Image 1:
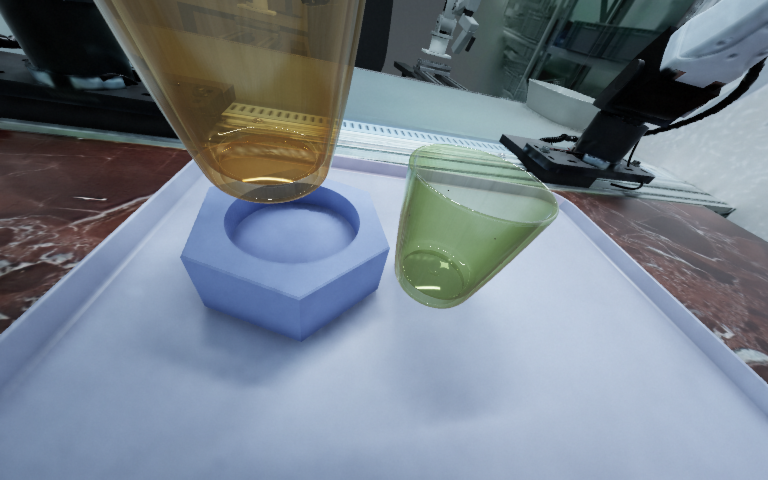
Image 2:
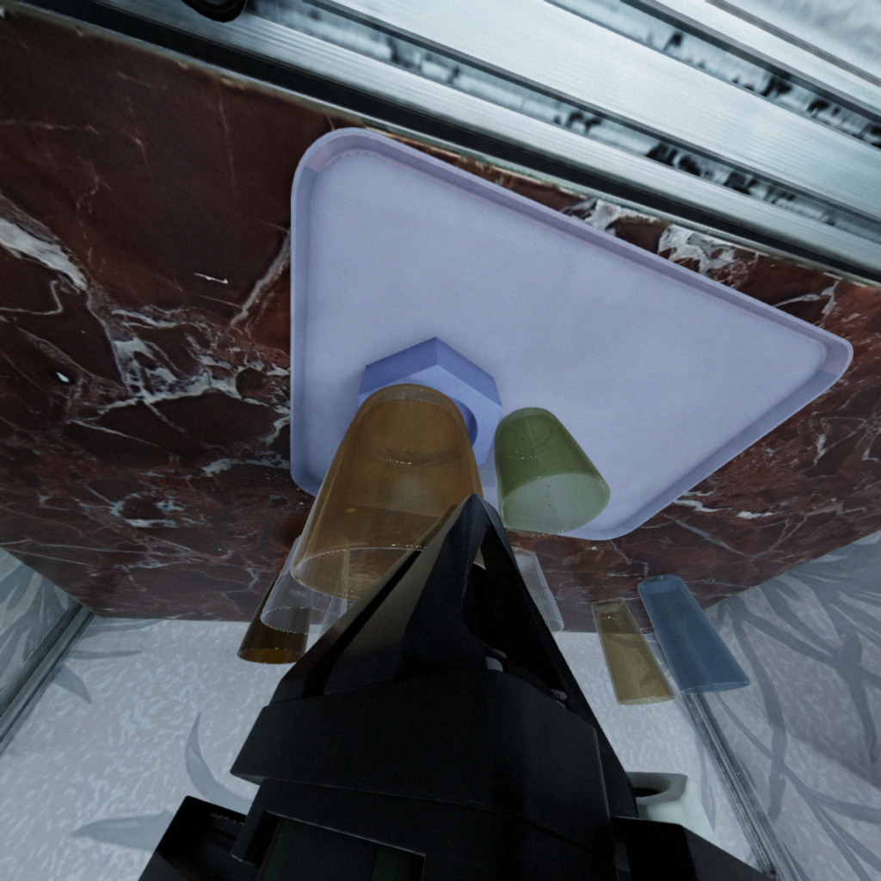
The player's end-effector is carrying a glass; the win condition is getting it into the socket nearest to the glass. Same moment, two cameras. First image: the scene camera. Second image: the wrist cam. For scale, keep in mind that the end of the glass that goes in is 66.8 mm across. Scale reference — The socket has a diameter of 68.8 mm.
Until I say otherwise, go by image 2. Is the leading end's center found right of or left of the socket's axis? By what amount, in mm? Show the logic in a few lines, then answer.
Leading end at (411, 420), socket at (427, 434)
Gap along the axis ≈ 15.0 mm
Pushed straight in, it lands at (412, 405)
Its miss has a component of 16.2 px left
Scale that way ≈ 1.51 px/mm
Offset = 16.2 / 1.51 = 10.7 mm
Final answer: Left, 10.7 mm

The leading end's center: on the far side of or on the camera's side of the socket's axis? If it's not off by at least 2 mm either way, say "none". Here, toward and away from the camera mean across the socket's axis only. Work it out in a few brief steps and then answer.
Image 2: leading end at (411, 420), socket at (427, 434)
Image 1: leading end at (271, 168), socket at (297, 215)
Let g be the gap along the axis, d the offset away from image 2's camera, and s the offset to the right in image 2
s ≈ -10.7 mm
In image 2 it looks -8.3 mm out along the axis: 0.67 g + 0.74 d + 0.03 s = -8.3
In image 1 it looks 26.4 mm out along the axis: 0.78 g - 0.62 d + 0.04 s = 26.4
Solving: g = 15.0 mm, d = -24.4 mm
Final answer: Camera's side

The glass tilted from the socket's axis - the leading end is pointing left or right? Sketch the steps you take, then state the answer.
Leading end at (411, 420)
50 mm back along its center line: (404, 493)
If it were straight, that would be at (408, 486)
The difference has a component of 3.7 px left
At about 2.05 px/mm, that's 3.7 / 2.05 = 1.8 mm
Its rear end leans asin(1.8 / 50) = 2° that way, so its leading end points right
Final answer: Right

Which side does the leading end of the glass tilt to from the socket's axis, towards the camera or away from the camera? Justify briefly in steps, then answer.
If it were straight, the glass would be seen about 40° from end-on
It's seen about 47° from end-on
Its rear end leans 47 - 40 = 7° away from the camera, so its leading end points towards the camera
Final answer: Towards

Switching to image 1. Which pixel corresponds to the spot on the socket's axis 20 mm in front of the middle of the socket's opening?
(295, 184)

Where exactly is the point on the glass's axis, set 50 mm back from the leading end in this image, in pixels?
(255, 63)

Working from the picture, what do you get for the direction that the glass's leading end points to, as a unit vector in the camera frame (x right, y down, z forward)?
[-0.20, 0.63, 0.75]

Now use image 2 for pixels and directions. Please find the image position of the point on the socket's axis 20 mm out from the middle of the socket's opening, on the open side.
(428, 454)

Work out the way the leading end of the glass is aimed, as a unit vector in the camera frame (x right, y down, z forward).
[0.01, -0.77, 0.64]

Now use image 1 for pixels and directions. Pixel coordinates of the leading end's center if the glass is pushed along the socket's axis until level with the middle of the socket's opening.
(274, 191)
